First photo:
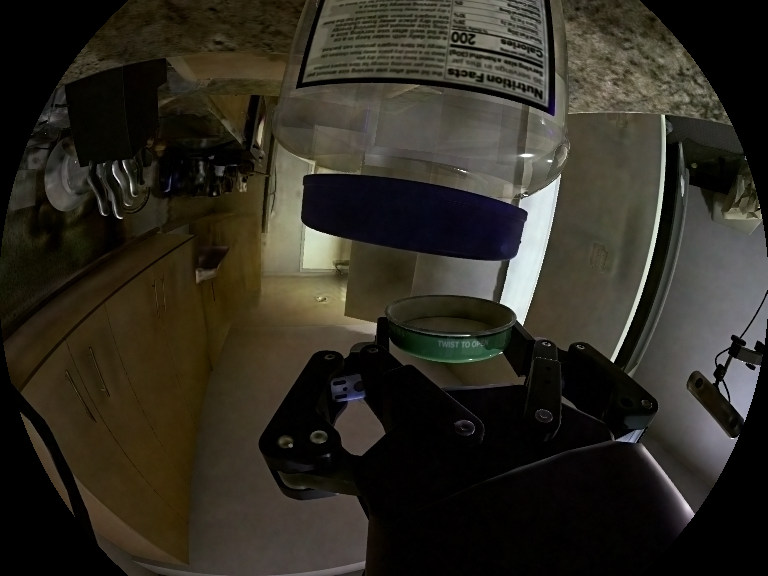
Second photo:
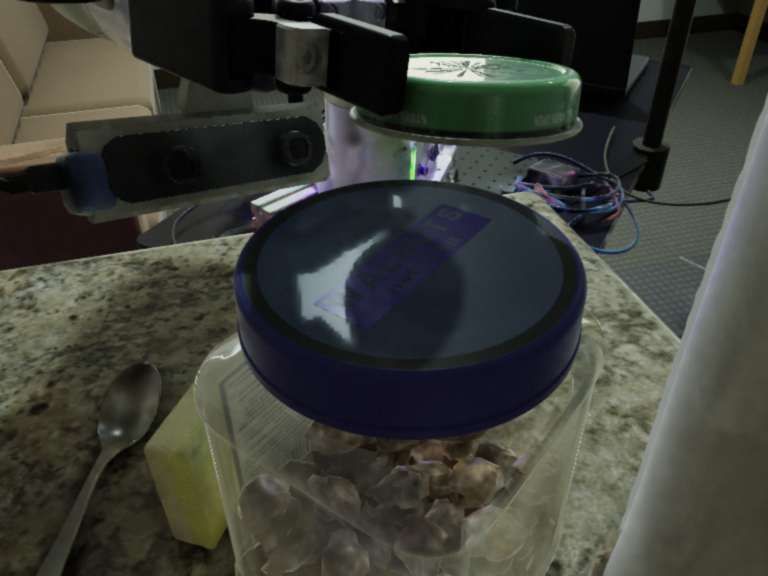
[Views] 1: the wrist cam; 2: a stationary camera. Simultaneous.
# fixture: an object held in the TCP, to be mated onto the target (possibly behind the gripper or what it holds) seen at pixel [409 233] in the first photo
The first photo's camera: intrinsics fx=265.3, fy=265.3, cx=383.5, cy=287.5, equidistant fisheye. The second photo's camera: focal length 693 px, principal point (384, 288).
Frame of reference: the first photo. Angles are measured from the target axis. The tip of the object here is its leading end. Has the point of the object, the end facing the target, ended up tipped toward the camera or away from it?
Away from it
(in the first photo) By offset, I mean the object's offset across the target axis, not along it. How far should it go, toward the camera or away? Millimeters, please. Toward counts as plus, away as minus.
-1.7 mm
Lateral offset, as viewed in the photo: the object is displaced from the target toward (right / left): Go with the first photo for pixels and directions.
Right
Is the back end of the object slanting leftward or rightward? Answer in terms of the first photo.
It slants rightward.
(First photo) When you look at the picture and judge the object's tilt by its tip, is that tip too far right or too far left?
The tip is too far left.
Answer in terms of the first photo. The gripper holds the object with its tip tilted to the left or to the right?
The tip is tilted to the left.
